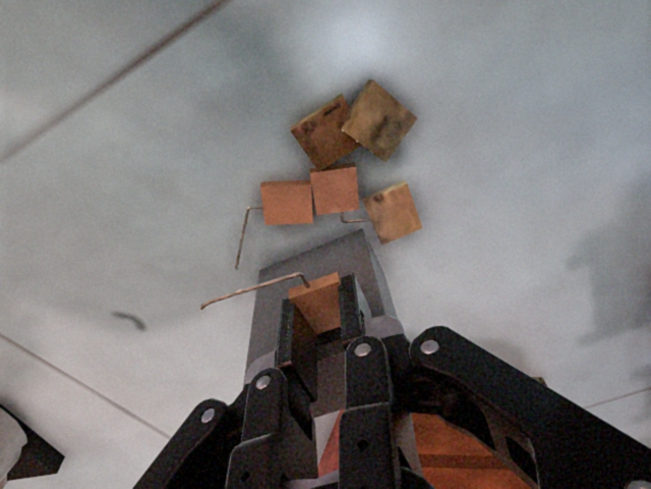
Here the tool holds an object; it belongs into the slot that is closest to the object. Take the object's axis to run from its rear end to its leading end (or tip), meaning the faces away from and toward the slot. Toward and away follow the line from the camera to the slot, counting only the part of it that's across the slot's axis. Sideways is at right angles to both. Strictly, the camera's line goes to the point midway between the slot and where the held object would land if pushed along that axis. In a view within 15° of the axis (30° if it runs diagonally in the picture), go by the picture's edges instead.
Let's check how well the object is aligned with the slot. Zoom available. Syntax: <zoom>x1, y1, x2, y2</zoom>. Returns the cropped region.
<zoom>230, 240, 380, 390</zoom>
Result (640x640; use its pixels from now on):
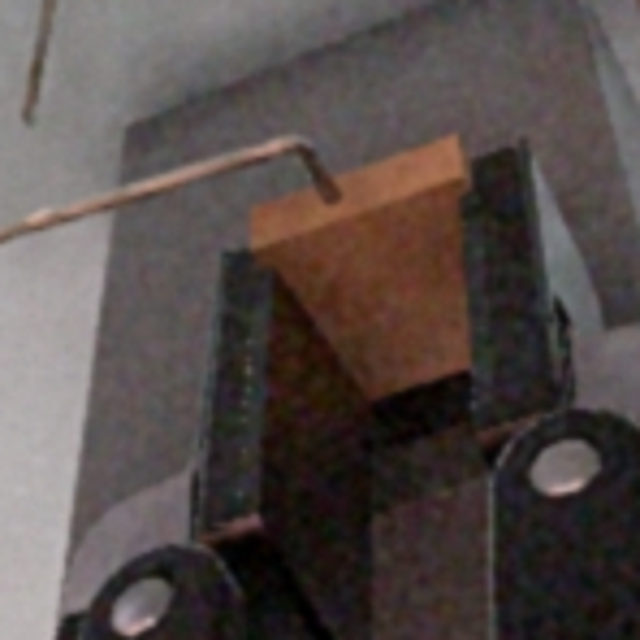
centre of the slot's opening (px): [470, 384]
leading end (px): [453, 350]
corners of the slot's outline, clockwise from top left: [359, 389], [576, 311], [590, 378], [362, 458]
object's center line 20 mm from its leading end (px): [373, 224]
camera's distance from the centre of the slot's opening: 16.2 cm
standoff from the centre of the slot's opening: 3.4 mm
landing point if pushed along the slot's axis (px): [466, 371]

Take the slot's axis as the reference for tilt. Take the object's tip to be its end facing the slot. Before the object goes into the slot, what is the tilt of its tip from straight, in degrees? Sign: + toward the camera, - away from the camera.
-3°

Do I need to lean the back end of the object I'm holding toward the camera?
No.
